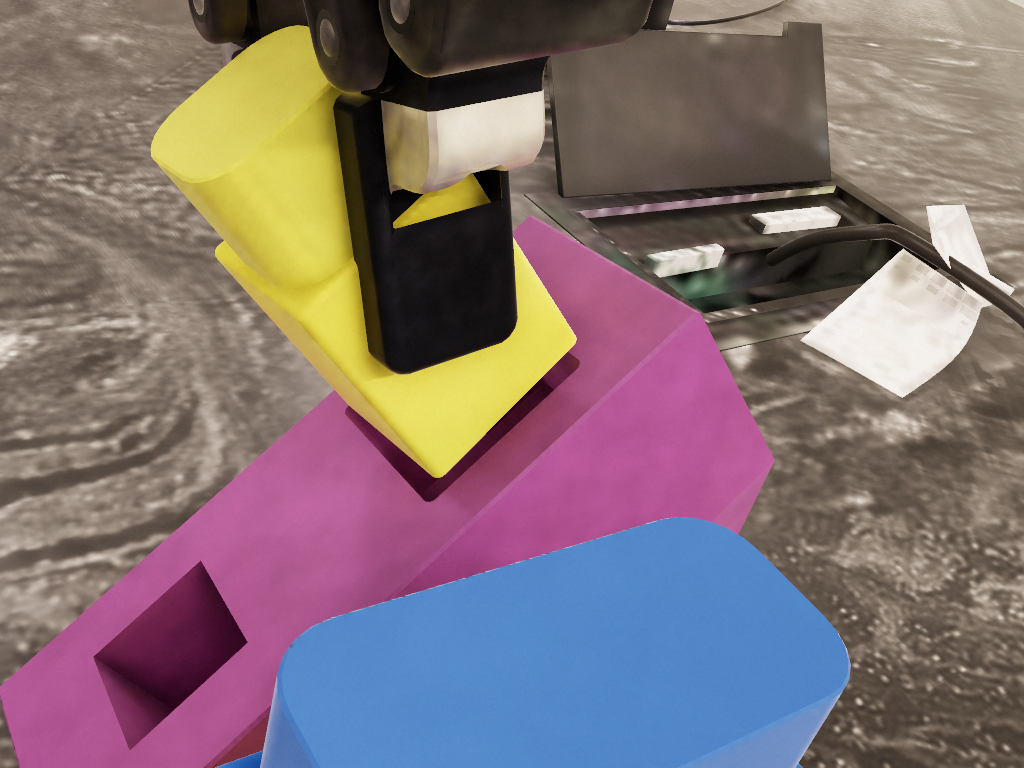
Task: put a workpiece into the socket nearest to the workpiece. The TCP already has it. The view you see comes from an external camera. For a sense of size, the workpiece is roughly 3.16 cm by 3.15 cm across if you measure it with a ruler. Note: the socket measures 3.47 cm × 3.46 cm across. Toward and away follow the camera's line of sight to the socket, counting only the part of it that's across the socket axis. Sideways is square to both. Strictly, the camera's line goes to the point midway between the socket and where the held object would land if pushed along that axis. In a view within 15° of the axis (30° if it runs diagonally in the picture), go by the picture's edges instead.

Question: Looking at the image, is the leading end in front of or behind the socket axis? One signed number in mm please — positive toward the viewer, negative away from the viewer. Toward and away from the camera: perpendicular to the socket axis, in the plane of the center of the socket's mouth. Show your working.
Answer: Leading end at (457, 372), socket at (456, 388)
Gap along the axis ≈ 8.9 mm
Pushed straight in, it lands at (482, 404)
Its miss has a component of 28.6 px toward the viewer
Scale that way ≈ 3.72 px/mm
Offset = 28.6 / 3.72 = 7.7 mm
=> 7.7
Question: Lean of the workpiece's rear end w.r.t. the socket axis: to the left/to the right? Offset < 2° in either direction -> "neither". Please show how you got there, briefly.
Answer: Leading end at (457, 372)
50 mm back along its center line: (281, 143)
If it were straight, that would be at (282, 144)
The difference has a component of 0.2 px to the left
At about 7.37 px/mm, that's 0.2 / 7.37 = 0.0 mm
Its rear end leans asin(0.0 / 50) = 0° that way
=> neither
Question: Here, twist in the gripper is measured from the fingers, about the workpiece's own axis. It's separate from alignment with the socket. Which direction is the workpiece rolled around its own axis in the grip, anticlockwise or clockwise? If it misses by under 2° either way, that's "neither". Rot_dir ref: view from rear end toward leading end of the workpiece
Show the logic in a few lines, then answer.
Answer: Across its leading end, its midline runs from (388, 439) to (523, 307)
Square in the fingers, that would run from (388, 439) to (524, 307)
So it's rolled about 0°
=> neither
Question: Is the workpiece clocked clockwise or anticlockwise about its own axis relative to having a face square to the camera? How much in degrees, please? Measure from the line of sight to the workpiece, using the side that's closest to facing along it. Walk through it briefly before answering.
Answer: Across its leading end, its midline runs from (388, 439) to (523, 307)
Square to the camera, that would run from (381, 430) to (533, 314)
So it's rolled about 11° anticlockwise
=> 11° anticlockwise
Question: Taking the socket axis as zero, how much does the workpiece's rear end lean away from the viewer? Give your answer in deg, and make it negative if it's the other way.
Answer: 0
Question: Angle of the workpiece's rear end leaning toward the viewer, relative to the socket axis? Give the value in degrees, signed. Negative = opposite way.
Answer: 0
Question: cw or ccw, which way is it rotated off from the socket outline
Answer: ccw
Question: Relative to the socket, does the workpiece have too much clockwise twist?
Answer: No.
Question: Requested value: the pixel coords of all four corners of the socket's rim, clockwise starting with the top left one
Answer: (342, 411), (479, 288), (583, 363), (428, 505)
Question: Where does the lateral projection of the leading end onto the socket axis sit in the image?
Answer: (431, 356)
